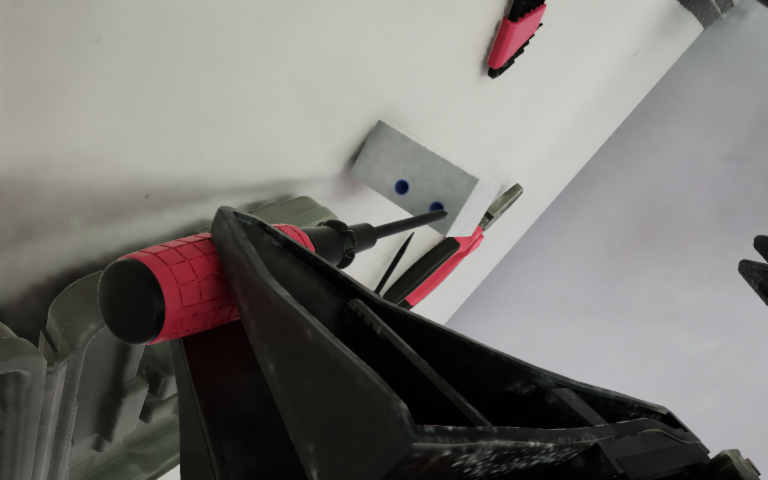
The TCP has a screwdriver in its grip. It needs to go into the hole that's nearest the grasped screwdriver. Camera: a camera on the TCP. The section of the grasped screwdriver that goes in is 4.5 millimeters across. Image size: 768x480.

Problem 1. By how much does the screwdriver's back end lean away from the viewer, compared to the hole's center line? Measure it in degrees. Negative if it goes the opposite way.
6
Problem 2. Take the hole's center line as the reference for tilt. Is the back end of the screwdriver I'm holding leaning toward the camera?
No.
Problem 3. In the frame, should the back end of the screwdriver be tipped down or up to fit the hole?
up
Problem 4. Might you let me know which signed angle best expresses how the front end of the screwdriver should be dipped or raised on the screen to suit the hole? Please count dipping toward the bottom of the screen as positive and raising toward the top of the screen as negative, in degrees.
+8°
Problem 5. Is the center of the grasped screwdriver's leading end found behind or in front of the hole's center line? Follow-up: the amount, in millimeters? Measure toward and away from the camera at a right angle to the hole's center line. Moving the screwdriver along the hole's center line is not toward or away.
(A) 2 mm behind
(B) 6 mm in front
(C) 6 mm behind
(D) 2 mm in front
B
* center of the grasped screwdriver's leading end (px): [446, 213]
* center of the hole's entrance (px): [436, 209]
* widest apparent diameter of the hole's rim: 14 px
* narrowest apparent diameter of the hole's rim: 13 px
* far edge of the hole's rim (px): [430, 208]
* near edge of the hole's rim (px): [443, 210]
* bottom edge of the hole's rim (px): [436, 216]
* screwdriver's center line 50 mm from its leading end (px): [389, 229]
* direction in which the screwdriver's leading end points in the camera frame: [0.49, -0.15, 0.86]
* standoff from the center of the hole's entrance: 4 mm
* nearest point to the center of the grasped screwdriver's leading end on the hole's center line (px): [433, 209]
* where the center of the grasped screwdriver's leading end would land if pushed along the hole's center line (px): [449, 213]
